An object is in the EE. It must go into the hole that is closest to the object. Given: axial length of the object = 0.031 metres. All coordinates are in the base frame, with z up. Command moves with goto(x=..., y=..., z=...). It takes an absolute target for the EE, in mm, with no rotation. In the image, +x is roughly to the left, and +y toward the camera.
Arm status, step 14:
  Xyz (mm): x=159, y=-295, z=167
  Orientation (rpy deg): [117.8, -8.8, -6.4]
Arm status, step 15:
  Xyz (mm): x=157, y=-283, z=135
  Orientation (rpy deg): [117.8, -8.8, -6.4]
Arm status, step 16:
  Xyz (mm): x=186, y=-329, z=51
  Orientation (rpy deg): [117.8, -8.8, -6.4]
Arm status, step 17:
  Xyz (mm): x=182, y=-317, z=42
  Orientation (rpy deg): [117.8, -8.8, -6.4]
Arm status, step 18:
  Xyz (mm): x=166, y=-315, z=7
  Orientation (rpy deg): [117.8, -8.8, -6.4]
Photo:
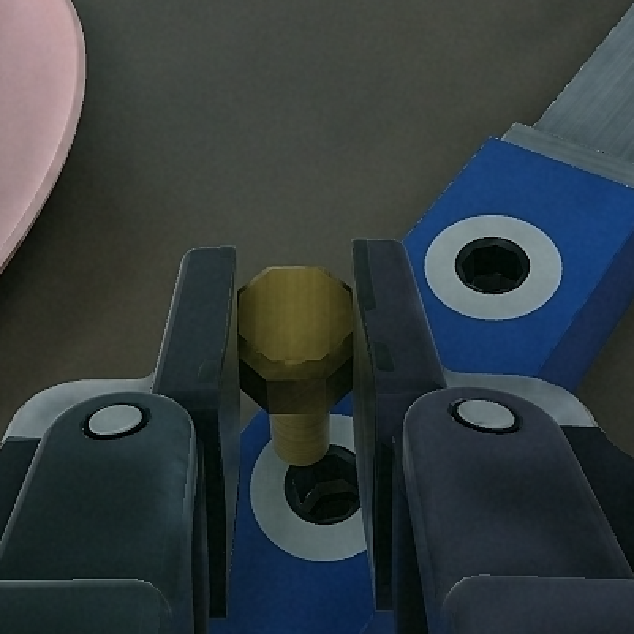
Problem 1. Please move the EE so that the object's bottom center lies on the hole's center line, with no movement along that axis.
goto(x=164, y=-310, z=7)
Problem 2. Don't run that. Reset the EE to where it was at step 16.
goto(x=186, y=-329, z=51)
